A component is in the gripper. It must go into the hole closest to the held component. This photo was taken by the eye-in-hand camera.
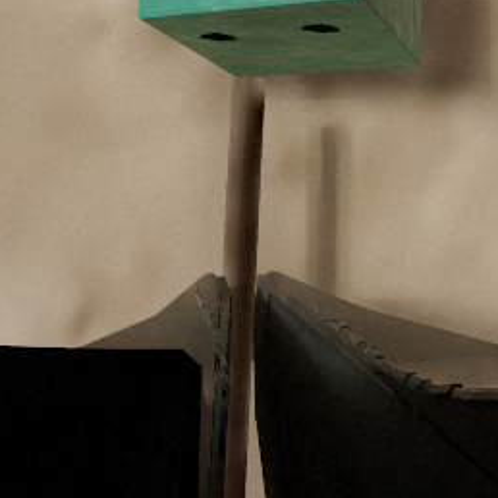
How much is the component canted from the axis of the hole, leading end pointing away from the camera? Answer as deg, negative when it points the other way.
-1

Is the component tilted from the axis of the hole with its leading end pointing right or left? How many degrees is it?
0°

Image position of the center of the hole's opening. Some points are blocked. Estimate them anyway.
(216, 37)

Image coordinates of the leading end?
(250, 78)

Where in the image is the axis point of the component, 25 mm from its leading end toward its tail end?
(240, 254)

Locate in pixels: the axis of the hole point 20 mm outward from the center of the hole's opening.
(208, 176)

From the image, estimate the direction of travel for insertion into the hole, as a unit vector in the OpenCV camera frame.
[0.05, -0.99, 0.11]

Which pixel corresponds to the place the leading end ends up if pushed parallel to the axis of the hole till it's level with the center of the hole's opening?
(252, 40)

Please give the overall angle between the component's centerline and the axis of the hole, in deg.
1°
